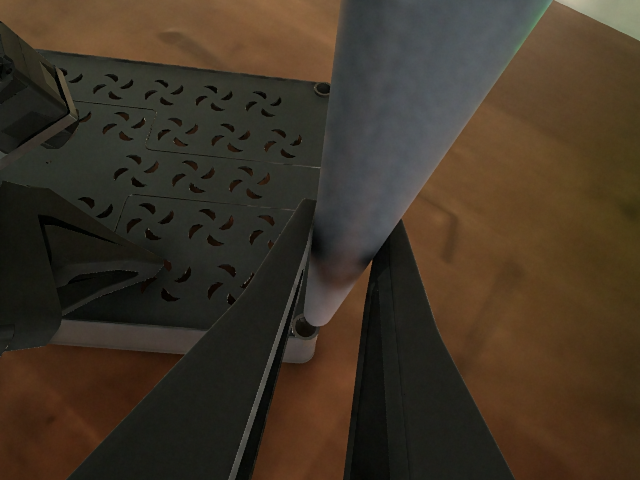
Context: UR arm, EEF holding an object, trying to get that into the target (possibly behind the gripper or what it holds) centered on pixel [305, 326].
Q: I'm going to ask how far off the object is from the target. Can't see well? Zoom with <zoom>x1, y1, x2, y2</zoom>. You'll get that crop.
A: <zoom>260, 250, 360, 350</zoom>
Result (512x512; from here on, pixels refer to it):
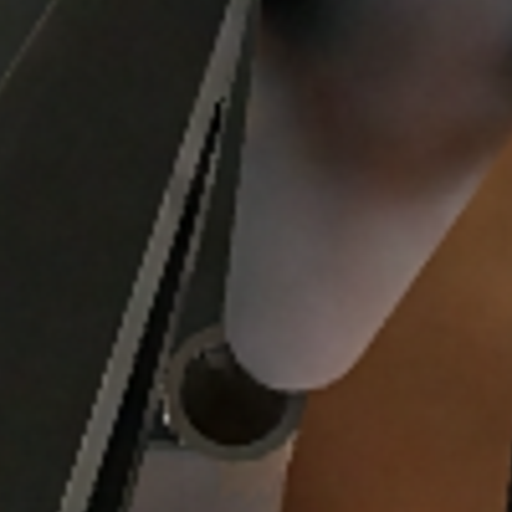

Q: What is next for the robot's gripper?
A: Tilt the object's upper end 11° away from the camera, pivoting on its bottom. Move the object 4.5 mm left and 6.7 mm toward the camera. Then guide it straight in.
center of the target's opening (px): (235, 391)
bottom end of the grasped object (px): (289, 336)
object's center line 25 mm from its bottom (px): (300, 306)
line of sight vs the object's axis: 8°
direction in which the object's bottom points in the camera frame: [-0.06, 0.31, 0.95]
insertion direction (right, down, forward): [-0.09, 0.47, 0.88]
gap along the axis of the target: 3.9 mm
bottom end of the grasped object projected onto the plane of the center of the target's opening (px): (286, 346)
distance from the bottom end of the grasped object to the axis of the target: 8.1 mm
